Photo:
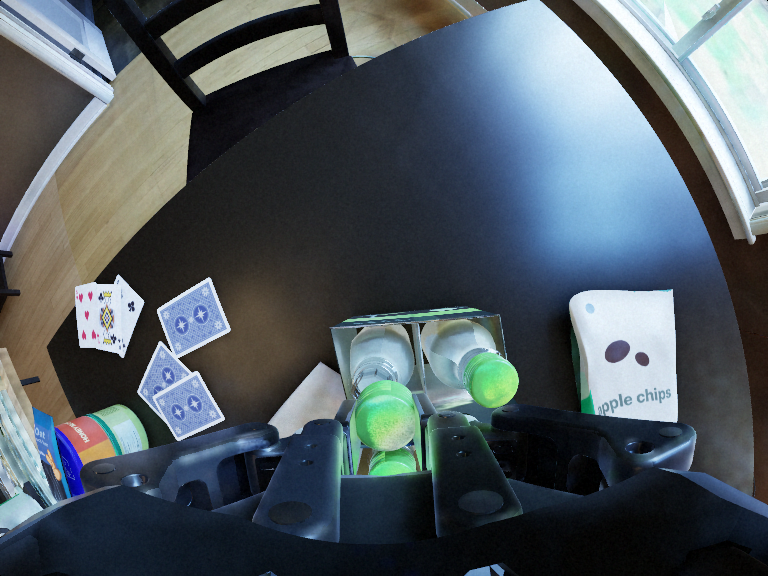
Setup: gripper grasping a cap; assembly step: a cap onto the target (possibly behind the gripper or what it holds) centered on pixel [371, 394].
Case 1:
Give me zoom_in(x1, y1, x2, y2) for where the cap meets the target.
zoom_in(330, 340, 440, 450)
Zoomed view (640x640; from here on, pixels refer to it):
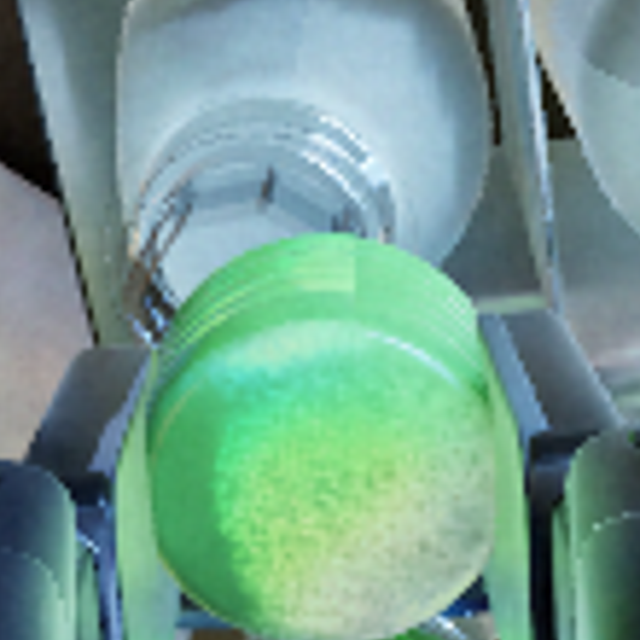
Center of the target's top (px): [243, 316]
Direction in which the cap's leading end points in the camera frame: [0.02, -0.04, 1.00]
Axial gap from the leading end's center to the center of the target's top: 15.9 mm
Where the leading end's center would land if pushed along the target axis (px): [332, 328]
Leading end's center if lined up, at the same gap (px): [227, 379]

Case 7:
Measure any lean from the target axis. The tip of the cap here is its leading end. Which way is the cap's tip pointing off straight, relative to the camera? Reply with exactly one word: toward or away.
toward

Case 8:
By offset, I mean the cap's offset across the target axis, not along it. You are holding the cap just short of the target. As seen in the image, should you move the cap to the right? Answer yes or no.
No

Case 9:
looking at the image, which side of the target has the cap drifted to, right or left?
right
